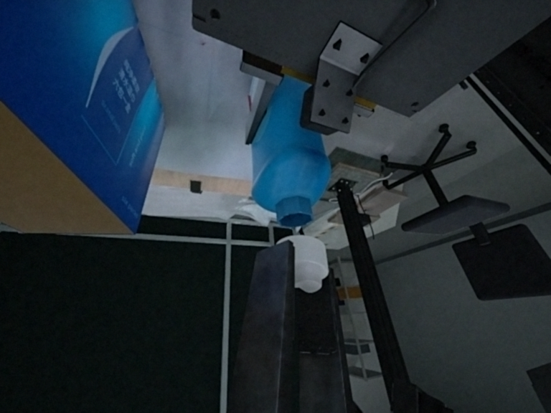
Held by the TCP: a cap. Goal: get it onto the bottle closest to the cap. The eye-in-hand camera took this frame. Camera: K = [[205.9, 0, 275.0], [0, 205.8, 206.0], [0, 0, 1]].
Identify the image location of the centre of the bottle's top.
(295, 220)
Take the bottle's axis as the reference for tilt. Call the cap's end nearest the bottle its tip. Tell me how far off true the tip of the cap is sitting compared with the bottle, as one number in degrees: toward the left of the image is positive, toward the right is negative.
-6°
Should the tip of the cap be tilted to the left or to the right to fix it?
The tip should be tilted to the left.
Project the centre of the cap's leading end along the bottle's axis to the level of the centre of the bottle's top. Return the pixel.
(295, 219)
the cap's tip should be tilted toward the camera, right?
yes
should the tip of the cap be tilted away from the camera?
no
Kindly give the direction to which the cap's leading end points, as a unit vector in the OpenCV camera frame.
[0.07, -0.76, 0.65]
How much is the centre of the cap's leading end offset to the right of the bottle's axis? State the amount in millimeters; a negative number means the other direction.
0.4
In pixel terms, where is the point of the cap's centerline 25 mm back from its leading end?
(300, 288)
